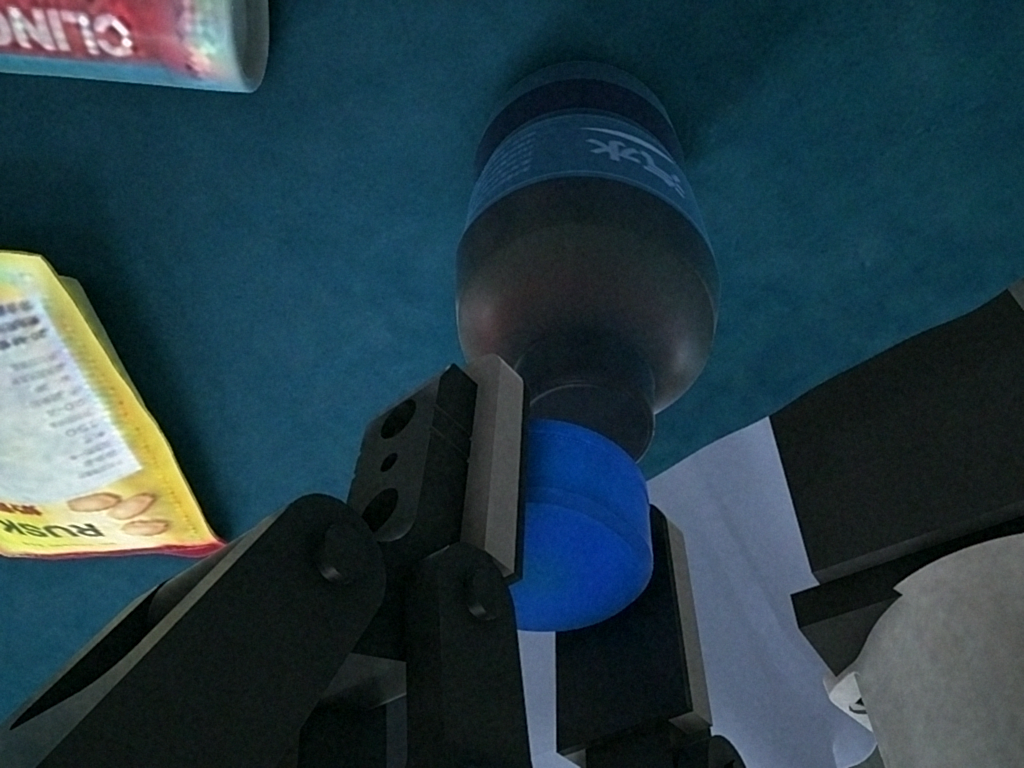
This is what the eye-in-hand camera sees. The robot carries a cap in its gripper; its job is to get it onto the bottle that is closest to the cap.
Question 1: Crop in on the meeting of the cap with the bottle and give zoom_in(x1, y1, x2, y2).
zoom_in(330, 200, 810, 680)
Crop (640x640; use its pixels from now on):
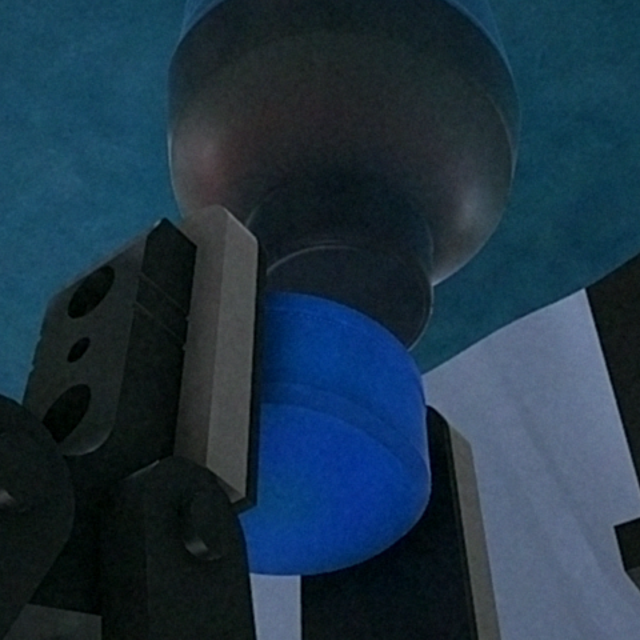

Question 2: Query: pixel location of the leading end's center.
(281, 394)

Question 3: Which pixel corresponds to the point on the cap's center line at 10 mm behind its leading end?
(281, 462)

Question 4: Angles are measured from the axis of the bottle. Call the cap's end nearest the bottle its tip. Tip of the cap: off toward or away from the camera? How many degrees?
Toward, 3°

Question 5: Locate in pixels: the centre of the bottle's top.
(335, 313)

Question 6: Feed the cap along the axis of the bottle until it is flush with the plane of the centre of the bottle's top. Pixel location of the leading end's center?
(287, 250)

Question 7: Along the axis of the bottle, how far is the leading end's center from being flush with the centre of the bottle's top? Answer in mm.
27 mm

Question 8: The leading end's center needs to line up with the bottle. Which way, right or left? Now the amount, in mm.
7 mm right

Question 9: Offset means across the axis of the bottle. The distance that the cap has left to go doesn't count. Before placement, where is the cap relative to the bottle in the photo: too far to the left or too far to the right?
It's too far to the left.

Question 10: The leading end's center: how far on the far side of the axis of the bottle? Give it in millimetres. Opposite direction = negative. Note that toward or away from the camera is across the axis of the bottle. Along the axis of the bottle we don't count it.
-11

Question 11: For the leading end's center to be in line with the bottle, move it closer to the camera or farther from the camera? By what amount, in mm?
11 mm farther

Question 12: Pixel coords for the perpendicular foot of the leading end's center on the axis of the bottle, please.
(336, 459)

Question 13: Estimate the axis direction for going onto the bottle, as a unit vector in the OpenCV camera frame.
[0.06, -0.62, 0.78]

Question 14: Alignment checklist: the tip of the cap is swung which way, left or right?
left

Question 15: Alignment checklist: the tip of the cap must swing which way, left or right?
right
